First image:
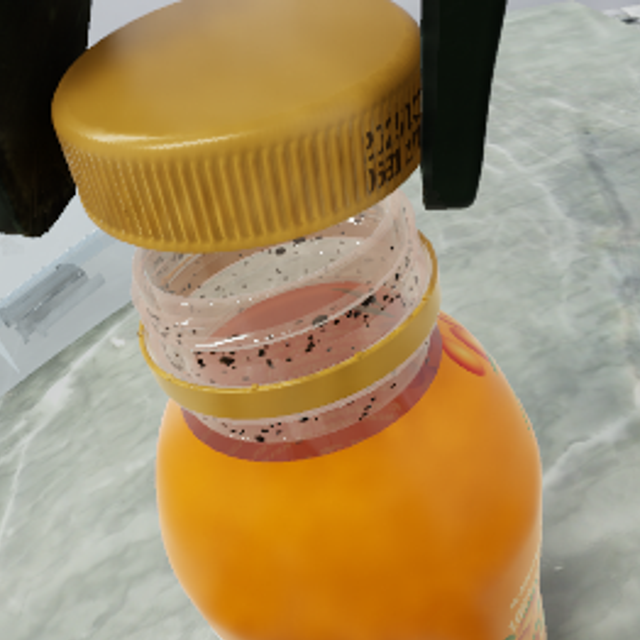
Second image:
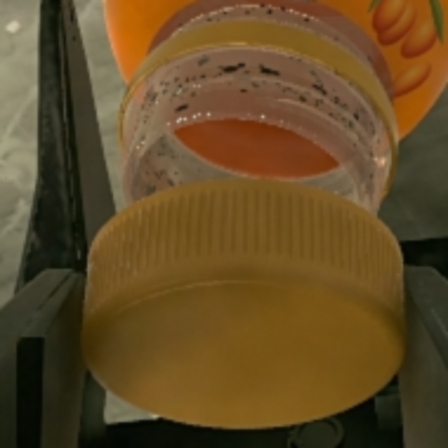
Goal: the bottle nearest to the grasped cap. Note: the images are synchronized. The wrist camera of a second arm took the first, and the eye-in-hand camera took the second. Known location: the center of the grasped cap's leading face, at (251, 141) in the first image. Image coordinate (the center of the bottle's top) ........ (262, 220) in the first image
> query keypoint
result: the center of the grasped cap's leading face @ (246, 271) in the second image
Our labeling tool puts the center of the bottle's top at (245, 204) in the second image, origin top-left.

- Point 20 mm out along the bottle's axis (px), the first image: (216, 75)
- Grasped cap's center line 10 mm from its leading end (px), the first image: (236, 67)
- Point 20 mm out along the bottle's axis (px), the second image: (221, 322)
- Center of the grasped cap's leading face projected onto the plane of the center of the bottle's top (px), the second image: (258, 208)
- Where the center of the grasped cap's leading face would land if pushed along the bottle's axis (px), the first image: (275, 220)
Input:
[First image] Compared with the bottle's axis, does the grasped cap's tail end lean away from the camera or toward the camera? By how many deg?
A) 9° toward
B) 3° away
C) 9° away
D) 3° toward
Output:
A
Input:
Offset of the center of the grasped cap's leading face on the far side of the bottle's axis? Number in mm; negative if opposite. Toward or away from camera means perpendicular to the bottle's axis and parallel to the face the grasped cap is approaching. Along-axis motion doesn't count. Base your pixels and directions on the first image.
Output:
-1.1
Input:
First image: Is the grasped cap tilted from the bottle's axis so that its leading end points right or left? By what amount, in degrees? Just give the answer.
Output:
4° left
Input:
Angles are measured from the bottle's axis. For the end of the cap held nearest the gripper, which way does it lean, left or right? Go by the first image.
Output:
right
